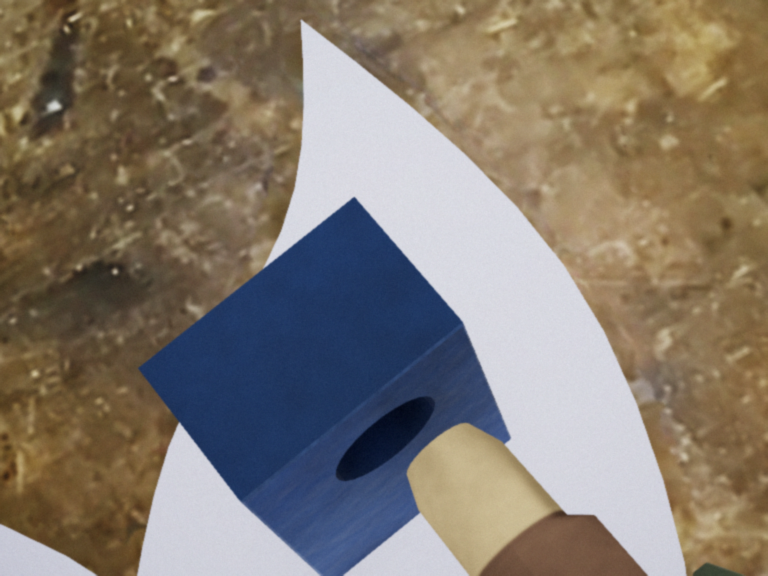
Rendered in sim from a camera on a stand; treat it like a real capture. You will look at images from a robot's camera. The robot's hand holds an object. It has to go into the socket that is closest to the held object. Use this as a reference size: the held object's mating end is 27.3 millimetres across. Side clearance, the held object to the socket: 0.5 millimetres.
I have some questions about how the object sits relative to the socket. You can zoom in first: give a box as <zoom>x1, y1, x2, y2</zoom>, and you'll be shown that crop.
<zoom>230, 176, 630, 576</zoom>
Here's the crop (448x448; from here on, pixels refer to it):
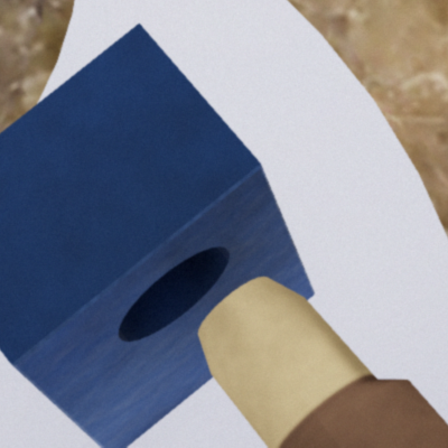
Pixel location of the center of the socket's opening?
[174, 294]
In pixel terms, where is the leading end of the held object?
[230, 303]
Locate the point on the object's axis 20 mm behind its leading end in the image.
[293, 379]
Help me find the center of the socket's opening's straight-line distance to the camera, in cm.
42.2 cm
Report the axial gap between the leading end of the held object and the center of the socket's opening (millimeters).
10.5 mm
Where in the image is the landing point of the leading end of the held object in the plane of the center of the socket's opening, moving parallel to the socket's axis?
[198, 264]
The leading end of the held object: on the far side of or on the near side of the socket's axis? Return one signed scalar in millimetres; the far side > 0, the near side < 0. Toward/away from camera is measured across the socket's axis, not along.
-5.1
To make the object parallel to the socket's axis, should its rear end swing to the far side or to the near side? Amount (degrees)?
near side, 1°
